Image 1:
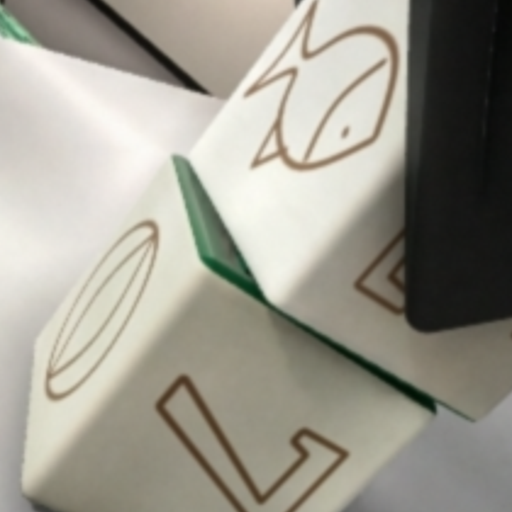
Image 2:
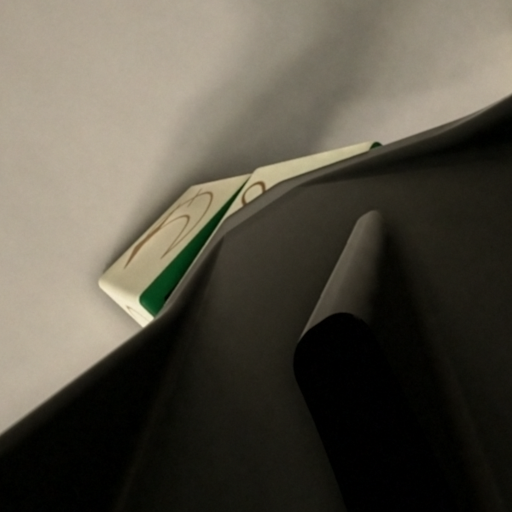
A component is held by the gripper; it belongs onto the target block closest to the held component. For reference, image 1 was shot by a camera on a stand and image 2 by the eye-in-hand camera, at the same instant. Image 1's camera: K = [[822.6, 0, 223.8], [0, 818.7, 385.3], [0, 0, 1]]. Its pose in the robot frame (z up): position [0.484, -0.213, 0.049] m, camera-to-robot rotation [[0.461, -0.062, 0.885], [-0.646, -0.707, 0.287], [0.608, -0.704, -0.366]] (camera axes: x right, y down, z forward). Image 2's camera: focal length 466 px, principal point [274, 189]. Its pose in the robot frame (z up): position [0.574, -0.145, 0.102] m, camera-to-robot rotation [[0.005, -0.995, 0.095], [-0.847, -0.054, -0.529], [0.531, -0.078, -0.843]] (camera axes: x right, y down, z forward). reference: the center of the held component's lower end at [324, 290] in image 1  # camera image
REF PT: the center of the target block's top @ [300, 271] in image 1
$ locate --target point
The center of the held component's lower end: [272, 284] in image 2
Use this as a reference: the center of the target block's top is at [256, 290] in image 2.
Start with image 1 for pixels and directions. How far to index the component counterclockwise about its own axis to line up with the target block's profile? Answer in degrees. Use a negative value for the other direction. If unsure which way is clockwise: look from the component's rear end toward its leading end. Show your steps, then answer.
Across its leading end, its midline runs from [216, 223] to [414, 344]
Matched to the target block, that would run from [211, 213] to [422, 356]
So it's rolled about 9° counterclockwise
Answer: -9
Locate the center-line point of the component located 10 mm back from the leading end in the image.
[390, 215]
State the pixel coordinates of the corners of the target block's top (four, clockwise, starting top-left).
[171, 144], [361, 280], [447, 416], [203, 257]
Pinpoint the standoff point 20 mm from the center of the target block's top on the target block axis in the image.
[435, 113]
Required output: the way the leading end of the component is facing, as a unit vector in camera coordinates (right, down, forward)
[-0.61, 0.71, 0.37]
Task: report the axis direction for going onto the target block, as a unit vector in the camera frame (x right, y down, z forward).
[-0.61, 0.70, 0.37]
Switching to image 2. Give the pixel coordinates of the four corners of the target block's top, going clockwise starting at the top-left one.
[256, 169], [350, 283], [257, 417], [133, 300]
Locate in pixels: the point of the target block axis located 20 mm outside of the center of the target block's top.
[329, 306]
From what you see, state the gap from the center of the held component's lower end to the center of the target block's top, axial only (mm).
0.2
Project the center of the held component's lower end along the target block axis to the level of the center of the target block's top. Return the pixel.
[272, 284]
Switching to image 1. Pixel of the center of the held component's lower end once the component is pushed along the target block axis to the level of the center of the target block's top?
[323, 291]
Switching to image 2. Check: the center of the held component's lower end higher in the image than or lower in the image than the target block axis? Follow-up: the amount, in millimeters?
1.6 mm higher
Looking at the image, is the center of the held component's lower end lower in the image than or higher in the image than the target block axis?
Higher
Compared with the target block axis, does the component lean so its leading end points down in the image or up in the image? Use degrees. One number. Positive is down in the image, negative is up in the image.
0
